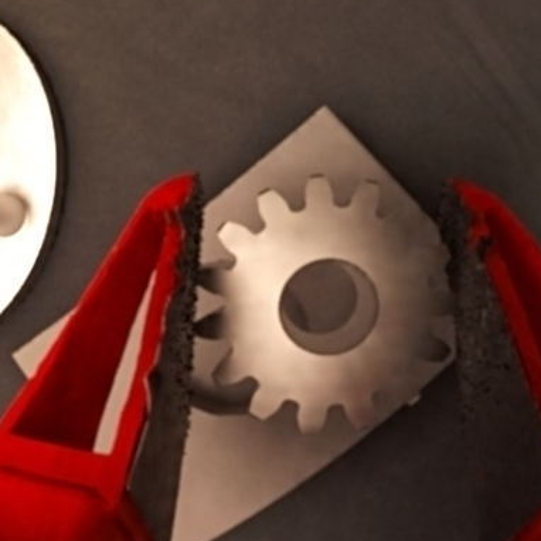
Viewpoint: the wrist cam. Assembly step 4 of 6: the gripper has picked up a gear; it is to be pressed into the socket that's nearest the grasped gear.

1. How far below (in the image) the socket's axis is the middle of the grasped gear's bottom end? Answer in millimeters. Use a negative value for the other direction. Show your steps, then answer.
Leading end at (319, 297), socket at (226, 339)
Gap along the axis ≈ 41.7 mm
Pushed straight in, it lands at (313, 286)
Its miss has a component of 52.7 px toward the top of the picture
Scale that way ≈ 3.57 px/mm
Offset = 52.7 / 3.57 = 14.8 mm
Answer: -14.8

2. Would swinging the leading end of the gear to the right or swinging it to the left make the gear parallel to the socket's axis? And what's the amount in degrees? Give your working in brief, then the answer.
Leading end at (319, 297)
20 mm back along its center line: (326, 304)
If it were straight, that would be at (324, 306)
The difference has a component of 1.7 px to the right
At about 6.15 px/mm, that's 1.7 / 6.15 = 0.3 mm
Its tail end leans asin(0.3 / 20) = 1° that way, so its leading end points to the left
Answer: 1° right

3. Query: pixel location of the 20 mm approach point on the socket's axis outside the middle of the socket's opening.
(216, 351)

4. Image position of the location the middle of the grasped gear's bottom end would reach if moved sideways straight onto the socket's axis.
(200, 368)

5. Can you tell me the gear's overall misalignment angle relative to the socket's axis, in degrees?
1
